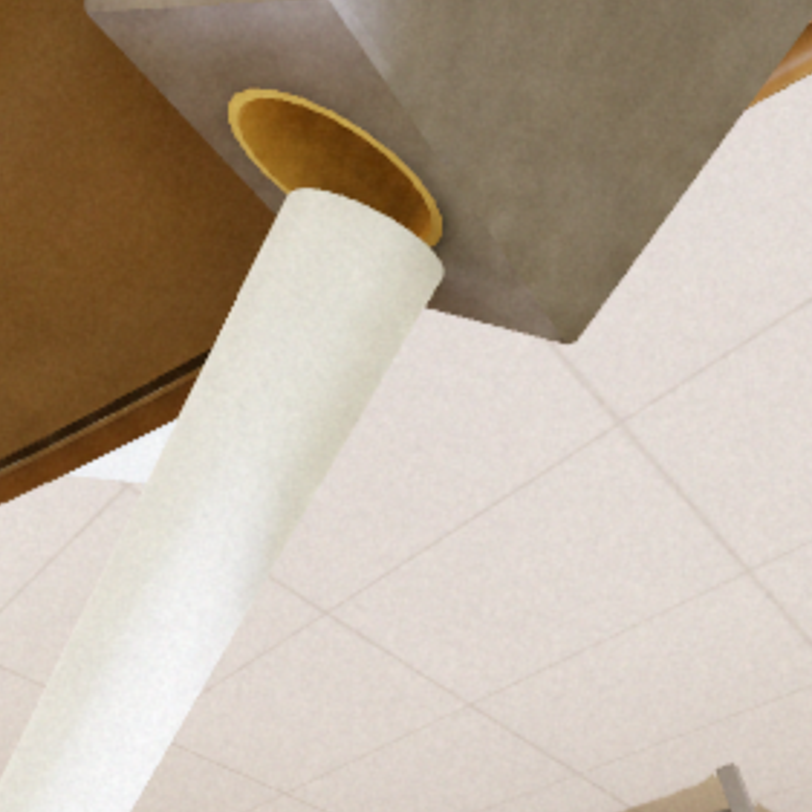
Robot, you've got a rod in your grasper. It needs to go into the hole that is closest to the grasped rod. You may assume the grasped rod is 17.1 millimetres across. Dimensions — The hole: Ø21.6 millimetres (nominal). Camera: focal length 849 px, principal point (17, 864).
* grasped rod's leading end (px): (364, 238)
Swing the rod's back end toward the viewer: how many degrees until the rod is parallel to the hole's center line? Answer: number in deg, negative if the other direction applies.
1
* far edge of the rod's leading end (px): (349, 258)
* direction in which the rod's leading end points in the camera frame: [0.42, -0.79, -0.44]
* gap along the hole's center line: 2.7 mm
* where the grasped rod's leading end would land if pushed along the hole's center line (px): (381, 208)
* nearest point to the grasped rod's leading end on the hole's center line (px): (316, 206)
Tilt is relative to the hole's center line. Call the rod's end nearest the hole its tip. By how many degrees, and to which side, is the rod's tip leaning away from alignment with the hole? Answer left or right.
3 degrees, left
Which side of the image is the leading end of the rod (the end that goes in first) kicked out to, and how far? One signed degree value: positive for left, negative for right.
3°
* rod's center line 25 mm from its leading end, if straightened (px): (218, 481)
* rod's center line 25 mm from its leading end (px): (229, 488)
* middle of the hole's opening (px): (333, 175)
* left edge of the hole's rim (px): (237, 114)
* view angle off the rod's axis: 76°
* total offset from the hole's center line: 5.7 mm
